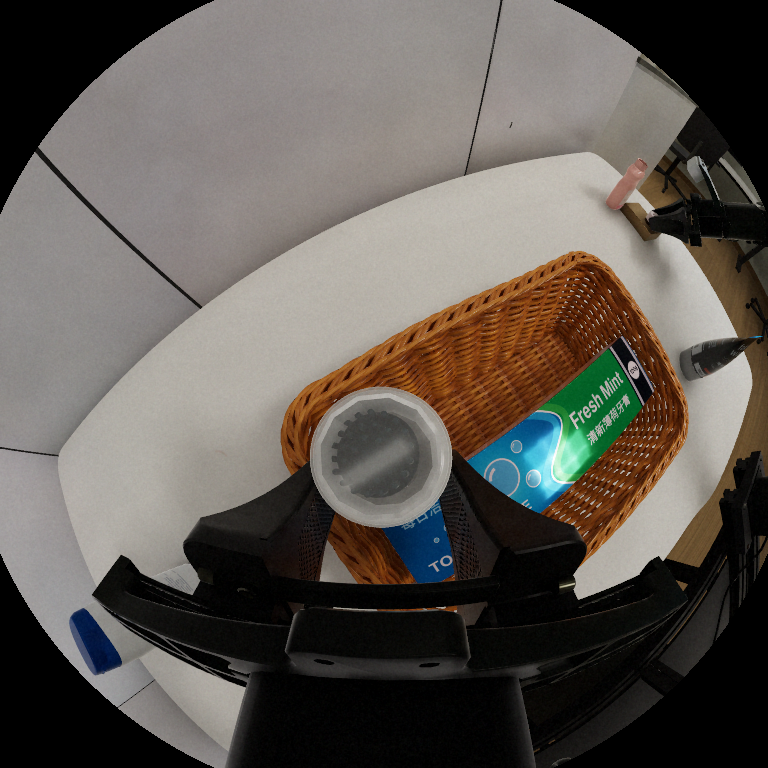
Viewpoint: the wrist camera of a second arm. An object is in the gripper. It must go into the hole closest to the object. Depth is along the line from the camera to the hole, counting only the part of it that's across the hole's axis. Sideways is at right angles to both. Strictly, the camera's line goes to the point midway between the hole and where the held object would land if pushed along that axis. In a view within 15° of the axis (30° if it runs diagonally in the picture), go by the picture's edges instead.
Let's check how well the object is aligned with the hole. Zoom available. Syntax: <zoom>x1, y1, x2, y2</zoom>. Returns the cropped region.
<zoom>610, 190, 710, 290</zoom>
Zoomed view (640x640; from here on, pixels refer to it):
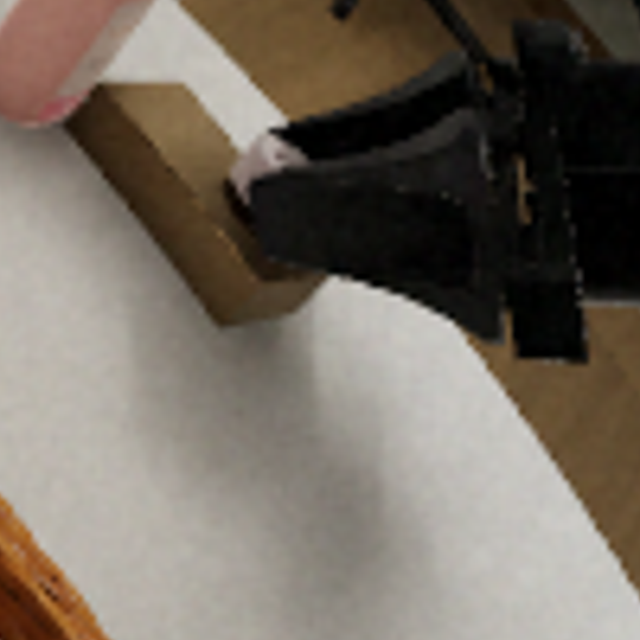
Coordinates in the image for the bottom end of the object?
[265, 203]
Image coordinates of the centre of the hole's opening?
[256, 217]
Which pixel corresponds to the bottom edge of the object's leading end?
[298, 239]
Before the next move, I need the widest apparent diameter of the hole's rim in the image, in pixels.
101
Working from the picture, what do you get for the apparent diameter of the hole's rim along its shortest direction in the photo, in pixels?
33
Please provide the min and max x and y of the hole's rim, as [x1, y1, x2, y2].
[220, 178, 292, 257]
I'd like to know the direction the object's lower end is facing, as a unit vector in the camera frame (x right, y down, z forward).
[0.04, 0.24, 0.97]
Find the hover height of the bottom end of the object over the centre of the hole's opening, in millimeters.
10
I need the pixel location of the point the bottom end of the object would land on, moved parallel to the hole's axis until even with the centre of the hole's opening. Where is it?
[245, 224]
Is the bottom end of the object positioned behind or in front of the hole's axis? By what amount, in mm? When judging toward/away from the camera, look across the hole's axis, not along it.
Hard to tell from this view: somewhere between 19 mm in front and 3 mm behind. I'd look again from closer, or from another side.
